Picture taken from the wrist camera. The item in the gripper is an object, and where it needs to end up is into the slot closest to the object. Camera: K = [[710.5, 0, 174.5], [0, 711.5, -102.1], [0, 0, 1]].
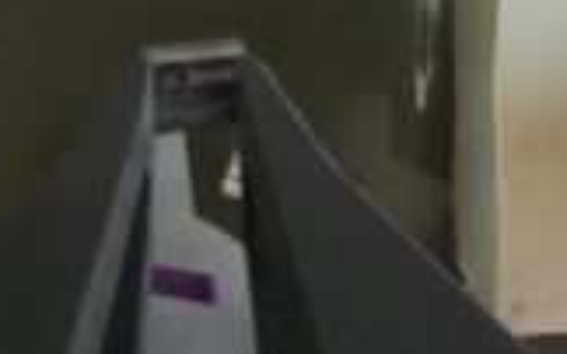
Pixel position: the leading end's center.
(195, 125)
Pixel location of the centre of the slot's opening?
(159, 280)
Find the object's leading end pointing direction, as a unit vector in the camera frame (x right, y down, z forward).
[0.04, 0.98, 0.22]
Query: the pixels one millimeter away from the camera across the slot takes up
4.3
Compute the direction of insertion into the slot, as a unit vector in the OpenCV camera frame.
[-0.20, 0.96, 0.18]
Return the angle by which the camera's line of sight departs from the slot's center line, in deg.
52°
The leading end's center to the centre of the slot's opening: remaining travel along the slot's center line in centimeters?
2.81 cm
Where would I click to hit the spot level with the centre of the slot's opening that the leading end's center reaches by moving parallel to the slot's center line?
(159, 281)
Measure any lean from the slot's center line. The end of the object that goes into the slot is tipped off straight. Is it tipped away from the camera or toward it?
away
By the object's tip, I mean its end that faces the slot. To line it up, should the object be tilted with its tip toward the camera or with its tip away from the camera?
Tilt it 4° with its tip toward the camera.
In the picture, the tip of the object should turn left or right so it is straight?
left
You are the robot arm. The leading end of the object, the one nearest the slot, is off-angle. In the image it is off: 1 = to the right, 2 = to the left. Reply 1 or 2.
1
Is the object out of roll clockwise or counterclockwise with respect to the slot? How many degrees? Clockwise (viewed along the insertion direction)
Counterclockwise, 10°
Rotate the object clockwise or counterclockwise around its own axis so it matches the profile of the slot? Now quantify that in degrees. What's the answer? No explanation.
Clockwise, 10°
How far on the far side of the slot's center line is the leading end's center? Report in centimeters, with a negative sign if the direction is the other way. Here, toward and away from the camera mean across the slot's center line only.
-0.04
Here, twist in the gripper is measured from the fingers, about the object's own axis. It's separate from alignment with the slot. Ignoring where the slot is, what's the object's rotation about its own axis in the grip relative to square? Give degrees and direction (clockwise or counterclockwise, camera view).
11° counterclockwise
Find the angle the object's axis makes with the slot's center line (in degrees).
14°
